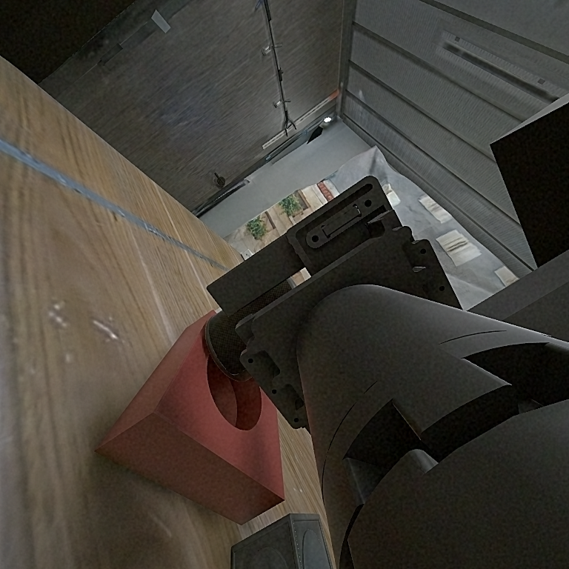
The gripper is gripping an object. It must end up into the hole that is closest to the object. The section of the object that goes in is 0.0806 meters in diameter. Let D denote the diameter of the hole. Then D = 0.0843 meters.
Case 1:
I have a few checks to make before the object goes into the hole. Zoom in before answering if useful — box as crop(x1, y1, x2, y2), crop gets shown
crop(110, 210, 370, 470)
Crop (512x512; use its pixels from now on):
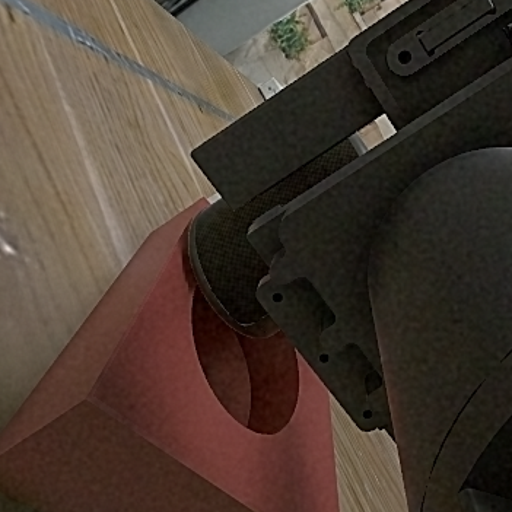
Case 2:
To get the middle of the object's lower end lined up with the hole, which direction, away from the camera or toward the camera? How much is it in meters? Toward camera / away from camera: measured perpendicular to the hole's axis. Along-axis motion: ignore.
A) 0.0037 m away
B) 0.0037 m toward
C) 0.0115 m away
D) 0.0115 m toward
D
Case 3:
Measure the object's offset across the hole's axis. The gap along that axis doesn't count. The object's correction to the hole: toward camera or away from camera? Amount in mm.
Toward camera, 11.5 mm.
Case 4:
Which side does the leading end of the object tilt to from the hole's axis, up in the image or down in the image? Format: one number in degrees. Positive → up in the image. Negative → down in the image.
0.6
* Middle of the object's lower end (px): (236, 270)
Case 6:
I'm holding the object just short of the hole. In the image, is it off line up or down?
up
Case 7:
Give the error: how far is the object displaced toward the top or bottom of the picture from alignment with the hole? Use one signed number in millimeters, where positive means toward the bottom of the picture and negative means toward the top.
-34.6 mm
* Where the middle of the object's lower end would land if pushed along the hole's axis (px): (232, 273)
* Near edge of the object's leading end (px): (196, 287)
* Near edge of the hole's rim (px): (205, 379)
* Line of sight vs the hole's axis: 59.2 deg
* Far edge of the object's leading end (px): (263, 259)
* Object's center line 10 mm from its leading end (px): (250, 261)
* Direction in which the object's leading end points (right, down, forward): [-0.83, 0.55, 0.06]
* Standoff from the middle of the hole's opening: 0.0030 m
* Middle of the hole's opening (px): (251, 337)
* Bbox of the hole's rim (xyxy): [191, 263, 299, 434]
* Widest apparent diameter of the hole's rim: 179 px
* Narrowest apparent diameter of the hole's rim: 95 px
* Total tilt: 0.9 deg
